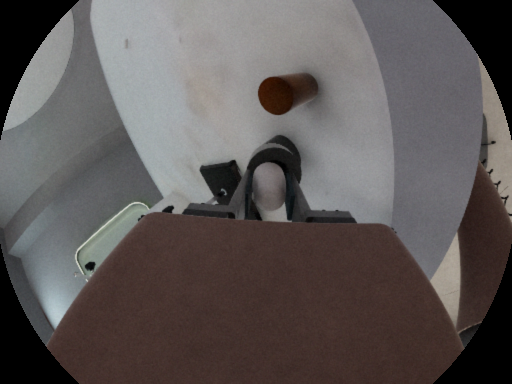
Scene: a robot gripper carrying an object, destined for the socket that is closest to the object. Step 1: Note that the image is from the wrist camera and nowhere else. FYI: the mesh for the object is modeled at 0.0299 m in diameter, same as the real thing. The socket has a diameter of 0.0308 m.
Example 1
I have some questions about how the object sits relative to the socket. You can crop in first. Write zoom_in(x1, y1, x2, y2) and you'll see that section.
zoom_in(230, 120, 330, 220)
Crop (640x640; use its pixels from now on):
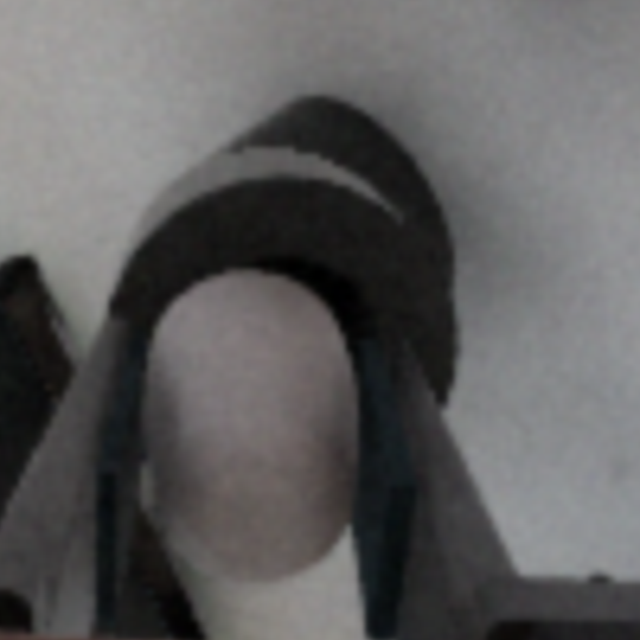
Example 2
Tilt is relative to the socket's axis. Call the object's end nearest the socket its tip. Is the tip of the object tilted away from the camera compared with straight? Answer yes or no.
no
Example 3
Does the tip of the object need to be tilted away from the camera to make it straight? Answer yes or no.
yes
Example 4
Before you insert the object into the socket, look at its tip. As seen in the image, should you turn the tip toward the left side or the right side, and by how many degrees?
The left side, 3 degrees
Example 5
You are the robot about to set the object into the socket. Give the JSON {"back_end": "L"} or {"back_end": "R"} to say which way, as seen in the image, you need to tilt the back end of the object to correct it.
{"back_end": "R"}
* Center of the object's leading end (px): (247, 361)
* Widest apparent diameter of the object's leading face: 195 px
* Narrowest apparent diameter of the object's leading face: 177 px
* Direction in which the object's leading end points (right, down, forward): [0.04, -0.49, 0.87]
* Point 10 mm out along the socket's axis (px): (287, 375)
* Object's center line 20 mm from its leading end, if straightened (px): (254, 406)
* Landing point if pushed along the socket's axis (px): (246, 353)
